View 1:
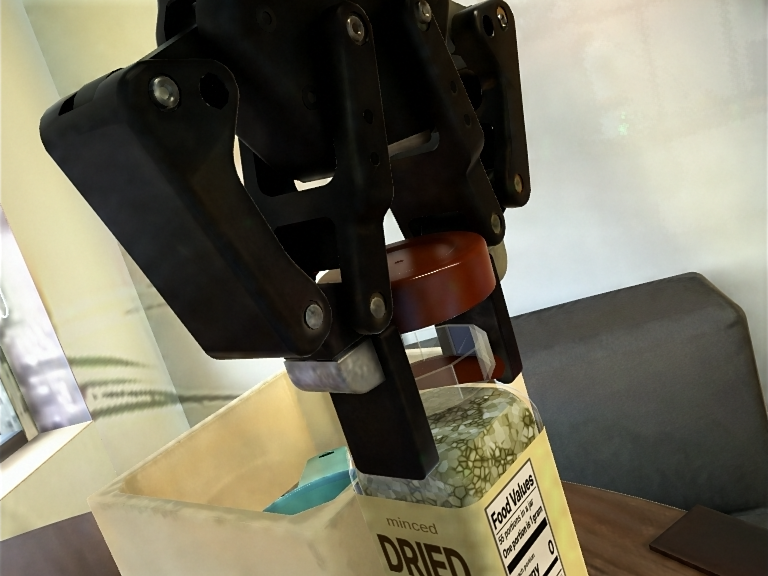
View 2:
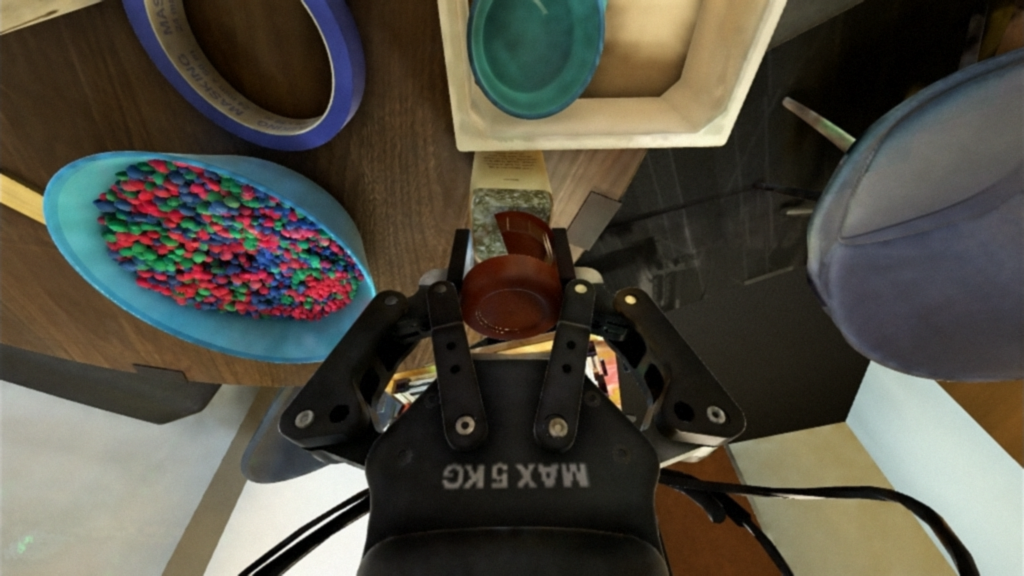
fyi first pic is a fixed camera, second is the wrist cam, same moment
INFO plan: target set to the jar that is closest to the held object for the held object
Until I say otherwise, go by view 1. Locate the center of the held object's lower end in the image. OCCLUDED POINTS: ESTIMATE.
(410, 303)
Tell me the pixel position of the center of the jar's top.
(414, 353)
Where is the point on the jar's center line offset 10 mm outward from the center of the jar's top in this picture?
(402, 318)
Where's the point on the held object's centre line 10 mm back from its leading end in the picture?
(400, 266)
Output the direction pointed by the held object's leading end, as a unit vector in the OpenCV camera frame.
[0.28, 0.92, 0.26]
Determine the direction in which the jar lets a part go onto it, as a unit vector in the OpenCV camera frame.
[0.32, 0.92, 0.21]
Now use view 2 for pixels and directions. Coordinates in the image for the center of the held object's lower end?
(511, 291)
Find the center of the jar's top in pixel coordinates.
(511, 263)
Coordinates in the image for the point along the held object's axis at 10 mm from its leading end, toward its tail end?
(511, 308)
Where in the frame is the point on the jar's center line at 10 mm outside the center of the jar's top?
(511, 277)
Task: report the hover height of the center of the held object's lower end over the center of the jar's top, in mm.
14.0 mm
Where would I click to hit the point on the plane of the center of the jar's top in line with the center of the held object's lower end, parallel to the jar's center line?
(511, 270)
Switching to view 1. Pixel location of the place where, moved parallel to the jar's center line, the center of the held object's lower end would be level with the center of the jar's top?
(427, 353)
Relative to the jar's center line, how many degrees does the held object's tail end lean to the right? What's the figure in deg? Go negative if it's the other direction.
+2.0
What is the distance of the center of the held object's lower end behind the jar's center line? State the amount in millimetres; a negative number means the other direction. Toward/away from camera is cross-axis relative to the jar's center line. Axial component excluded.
-3.0
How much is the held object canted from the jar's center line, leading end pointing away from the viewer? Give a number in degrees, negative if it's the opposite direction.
+2.6
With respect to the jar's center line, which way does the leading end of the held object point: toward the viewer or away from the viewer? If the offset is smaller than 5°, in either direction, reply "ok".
ok
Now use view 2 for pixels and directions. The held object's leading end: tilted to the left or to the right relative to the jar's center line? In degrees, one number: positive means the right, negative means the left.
+0.8
